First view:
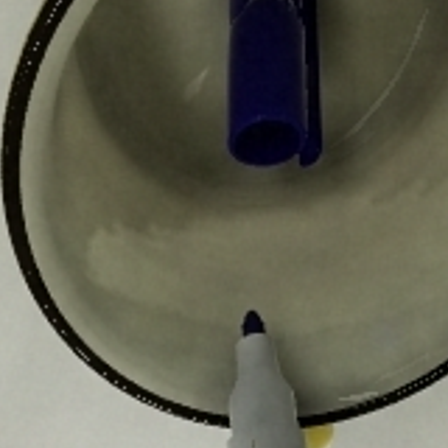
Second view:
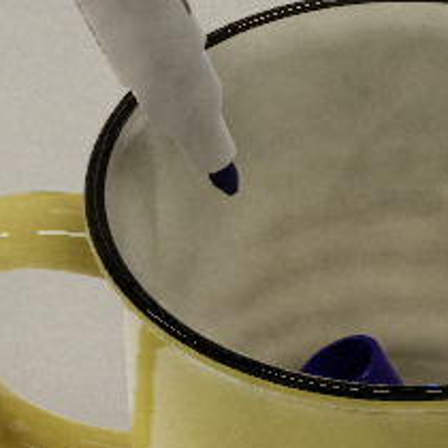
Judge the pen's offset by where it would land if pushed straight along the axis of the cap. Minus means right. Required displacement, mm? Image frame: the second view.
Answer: 1.7 mm
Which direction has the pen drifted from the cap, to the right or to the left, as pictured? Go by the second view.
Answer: It has drifted to the right.
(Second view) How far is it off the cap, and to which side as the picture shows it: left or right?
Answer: 1.7 mm to the right
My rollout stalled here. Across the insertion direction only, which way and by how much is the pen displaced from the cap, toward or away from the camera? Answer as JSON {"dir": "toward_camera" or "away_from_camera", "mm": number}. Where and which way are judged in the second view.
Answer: {"dir": "away_from_camera", "mm": 2.8}
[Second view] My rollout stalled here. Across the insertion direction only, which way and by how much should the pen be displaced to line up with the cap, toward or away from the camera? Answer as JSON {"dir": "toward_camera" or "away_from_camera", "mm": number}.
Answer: {"dir": "toward_camera", "mm": 2.8}
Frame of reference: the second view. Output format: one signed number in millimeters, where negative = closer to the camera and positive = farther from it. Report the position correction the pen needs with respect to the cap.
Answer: -2.8
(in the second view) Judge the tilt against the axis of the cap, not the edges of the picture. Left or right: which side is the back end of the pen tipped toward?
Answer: Right
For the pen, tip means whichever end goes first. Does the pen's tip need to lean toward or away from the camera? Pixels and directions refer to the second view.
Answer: It needs to lean toward the camera.
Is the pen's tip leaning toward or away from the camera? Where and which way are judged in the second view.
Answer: It's leaning away from the camera.
